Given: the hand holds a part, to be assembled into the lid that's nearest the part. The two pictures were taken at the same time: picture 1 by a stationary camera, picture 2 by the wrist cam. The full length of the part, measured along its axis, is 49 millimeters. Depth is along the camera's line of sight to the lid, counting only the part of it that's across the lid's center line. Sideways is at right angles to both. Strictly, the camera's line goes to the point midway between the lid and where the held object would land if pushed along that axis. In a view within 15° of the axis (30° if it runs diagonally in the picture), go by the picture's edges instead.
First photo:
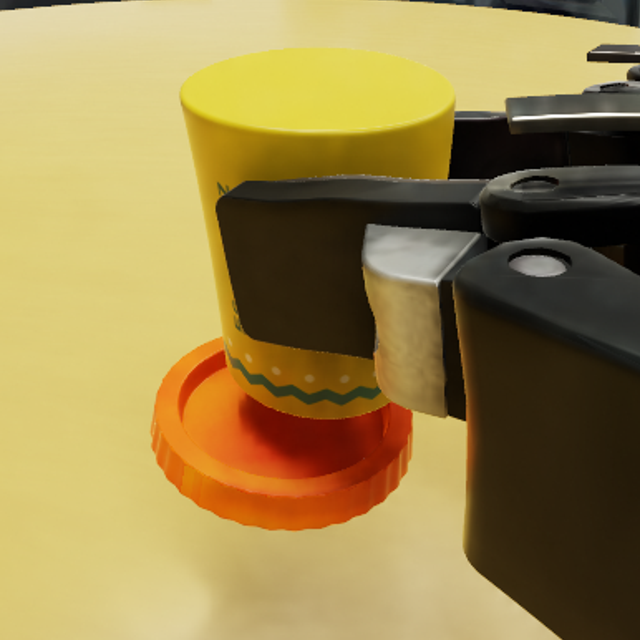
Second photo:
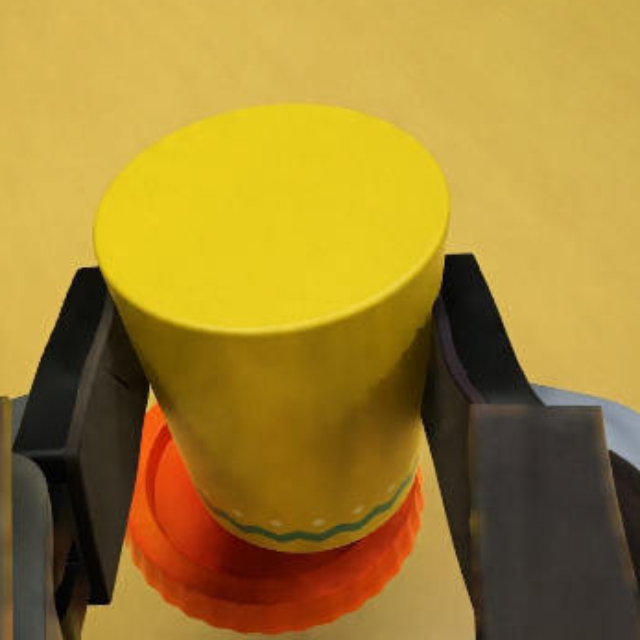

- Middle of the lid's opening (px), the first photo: [284, 401]
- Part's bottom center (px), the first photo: [319, 356]
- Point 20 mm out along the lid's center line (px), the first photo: [289, 304]
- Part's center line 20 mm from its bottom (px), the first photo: [322, 255]
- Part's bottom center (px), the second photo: [303, 452]
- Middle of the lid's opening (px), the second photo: [266, 465]
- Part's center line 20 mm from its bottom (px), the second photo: [290, 365]
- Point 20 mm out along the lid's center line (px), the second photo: [254, 385]
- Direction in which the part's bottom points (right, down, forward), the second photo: [0.14, 0.73, 0.67]
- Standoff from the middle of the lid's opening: 7.6 mm
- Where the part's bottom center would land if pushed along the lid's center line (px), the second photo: [305, 480]
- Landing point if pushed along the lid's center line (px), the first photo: [317, 390]
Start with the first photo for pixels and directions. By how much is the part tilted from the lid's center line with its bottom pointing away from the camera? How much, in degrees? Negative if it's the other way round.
1
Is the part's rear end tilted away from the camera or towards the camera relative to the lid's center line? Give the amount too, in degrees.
1° towards
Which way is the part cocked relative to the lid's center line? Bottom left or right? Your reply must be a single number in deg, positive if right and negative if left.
1
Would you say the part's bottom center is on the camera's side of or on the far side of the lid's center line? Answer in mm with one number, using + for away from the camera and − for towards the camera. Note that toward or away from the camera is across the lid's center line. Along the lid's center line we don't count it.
3.8
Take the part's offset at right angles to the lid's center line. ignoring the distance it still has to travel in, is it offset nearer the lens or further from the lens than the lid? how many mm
further from the lens, 3.8 mm
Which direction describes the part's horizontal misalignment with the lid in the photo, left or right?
Right
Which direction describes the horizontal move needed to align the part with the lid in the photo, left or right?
Left
